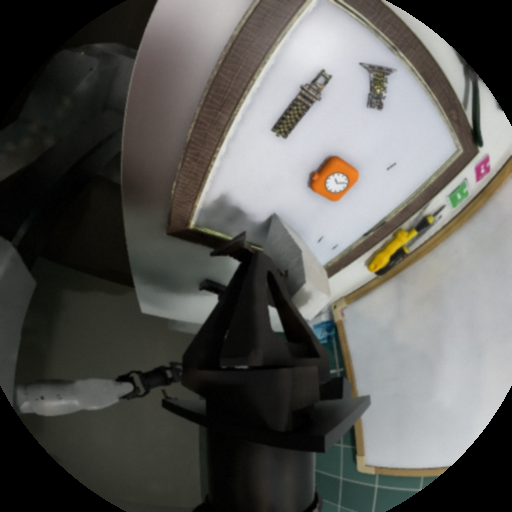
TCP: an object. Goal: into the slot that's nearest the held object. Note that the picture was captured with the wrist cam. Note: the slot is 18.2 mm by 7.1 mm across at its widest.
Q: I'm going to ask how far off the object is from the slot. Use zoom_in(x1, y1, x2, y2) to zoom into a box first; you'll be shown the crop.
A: zoom_in(210, 230, 310, 330)
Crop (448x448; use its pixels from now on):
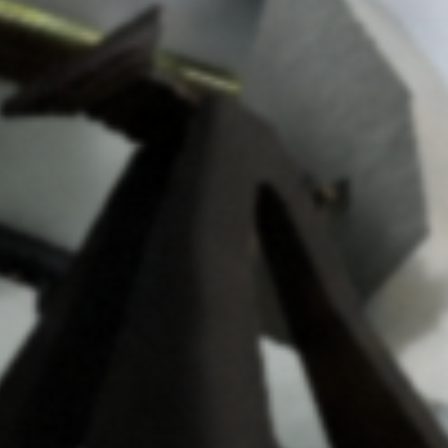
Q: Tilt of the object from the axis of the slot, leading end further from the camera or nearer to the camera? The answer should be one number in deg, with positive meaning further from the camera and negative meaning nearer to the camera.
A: 1
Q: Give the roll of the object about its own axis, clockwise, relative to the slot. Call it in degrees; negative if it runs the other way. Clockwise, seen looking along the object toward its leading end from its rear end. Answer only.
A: 1
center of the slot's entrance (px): [309, 211]
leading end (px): [310, 210]
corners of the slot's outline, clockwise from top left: [270, 211], [348, 176], [352, 211], [271, 244]
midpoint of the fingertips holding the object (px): [204, 134]
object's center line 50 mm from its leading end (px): [97, 79]
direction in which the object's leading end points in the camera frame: [0.67, 0.43, 0.61]
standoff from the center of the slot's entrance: 3.2 mm
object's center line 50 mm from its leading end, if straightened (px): [90, 82]
